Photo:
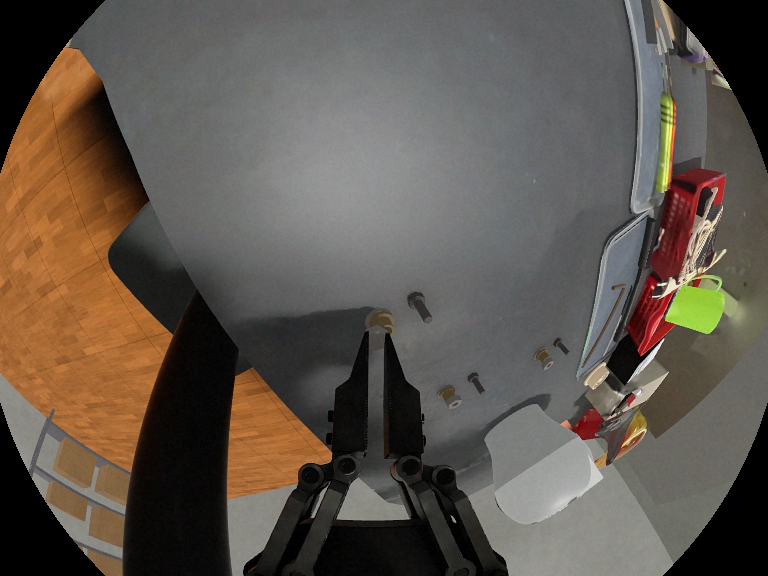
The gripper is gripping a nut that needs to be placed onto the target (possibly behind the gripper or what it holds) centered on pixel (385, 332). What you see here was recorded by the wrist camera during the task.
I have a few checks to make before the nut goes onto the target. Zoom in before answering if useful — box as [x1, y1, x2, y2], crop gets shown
[320, 280, 420, 380]
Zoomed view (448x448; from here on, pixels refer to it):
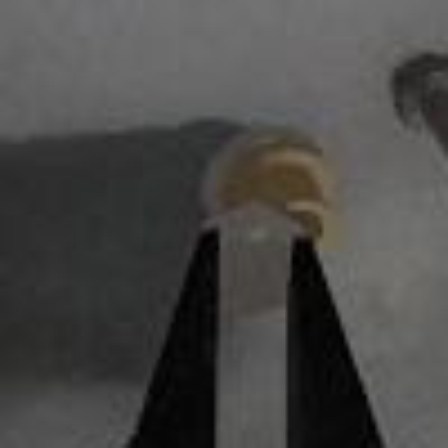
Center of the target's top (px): [294, 233]
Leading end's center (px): [252, 246]
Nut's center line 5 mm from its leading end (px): [253, 274]
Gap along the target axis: 2.9 mm
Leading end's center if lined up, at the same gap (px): [301, 249]
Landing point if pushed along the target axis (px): [246, 230]
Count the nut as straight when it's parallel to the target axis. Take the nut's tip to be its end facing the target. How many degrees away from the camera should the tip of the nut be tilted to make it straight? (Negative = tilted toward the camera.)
-8°
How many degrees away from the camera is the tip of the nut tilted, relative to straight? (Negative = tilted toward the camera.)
8°
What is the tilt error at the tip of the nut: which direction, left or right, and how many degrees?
Right, 11°
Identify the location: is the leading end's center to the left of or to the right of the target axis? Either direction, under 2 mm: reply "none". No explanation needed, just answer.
Left
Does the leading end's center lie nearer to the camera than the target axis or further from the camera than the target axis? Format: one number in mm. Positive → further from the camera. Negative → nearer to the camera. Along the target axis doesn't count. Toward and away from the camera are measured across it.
-3.3
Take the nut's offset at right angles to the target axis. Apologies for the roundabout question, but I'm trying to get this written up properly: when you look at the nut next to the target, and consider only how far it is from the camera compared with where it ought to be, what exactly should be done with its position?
Move it farther from the camera
